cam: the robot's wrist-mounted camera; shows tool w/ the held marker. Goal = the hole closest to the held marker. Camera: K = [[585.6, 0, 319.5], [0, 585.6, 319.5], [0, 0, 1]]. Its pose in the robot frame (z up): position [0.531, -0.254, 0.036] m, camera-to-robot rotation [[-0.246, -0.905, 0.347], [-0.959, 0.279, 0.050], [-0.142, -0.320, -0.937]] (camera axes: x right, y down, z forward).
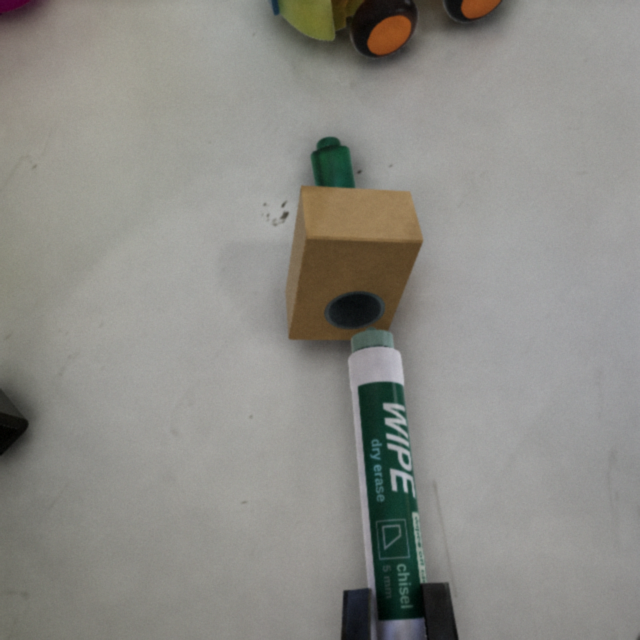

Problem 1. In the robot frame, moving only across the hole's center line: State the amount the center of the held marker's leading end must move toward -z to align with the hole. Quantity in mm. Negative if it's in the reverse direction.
-3.6
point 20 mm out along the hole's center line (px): (362, 362)
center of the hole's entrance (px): (354, 311)
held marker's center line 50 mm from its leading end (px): (386, 483)
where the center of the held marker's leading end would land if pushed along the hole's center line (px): (368, 315)
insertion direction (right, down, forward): [-0.09, -0.79, 0.60]
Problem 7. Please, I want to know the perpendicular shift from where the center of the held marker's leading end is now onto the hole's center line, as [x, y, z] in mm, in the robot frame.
[1.6, 4.0, 3.6]
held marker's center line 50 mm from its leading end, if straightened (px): (396, 472)
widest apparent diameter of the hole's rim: 53 px
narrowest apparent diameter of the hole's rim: 32 px
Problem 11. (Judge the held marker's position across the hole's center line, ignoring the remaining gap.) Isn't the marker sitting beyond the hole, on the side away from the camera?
Yes
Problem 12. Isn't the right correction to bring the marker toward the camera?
Yes
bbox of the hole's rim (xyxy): [328, 294, 381, 326]
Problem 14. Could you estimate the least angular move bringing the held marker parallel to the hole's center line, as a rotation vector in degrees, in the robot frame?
[2, 12, 4]
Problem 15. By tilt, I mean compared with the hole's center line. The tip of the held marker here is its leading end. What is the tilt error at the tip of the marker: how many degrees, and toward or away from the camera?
12° toward the camera
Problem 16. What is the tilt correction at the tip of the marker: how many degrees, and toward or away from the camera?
12° away from the camera
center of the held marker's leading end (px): (370, 327)
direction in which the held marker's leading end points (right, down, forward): [-0.06, -0.91, 0.42]
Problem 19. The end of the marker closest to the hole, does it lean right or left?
It leans right.
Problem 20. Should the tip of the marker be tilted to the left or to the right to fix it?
The tip should be tilted to the left.
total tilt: 12°
